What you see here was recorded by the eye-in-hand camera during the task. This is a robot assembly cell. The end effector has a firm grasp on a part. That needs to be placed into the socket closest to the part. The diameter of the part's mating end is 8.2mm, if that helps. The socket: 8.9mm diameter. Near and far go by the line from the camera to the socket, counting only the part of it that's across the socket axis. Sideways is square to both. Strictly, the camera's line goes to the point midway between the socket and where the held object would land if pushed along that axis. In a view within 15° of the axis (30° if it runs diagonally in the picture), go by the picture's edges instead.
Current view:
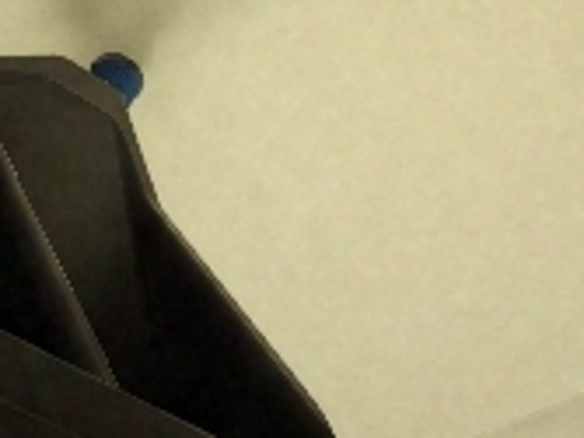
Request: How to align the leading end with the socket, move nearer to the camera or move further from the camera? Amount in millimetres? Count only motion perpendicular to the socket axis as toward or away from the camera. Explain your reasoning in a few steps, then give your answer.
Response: Leading end at (113, 81), socket at (116, 78)
Gap along the axis ≈ 1.7 mm
Pushed straight in, it lands at (117, 76)
Its miss has a component of 2.2 px nearer to the camera
Scale that way ≈ 5.24 px/mm
Offset = 2.2 / 5.24 = 0.4 mm
Answer: 0.4 mm further
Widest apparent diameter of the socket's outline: 57 px
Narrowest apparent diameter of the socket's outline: 47 px
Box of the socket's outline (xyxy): [89, 53, 143, 103]
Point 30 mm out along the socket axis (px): (50, 188)
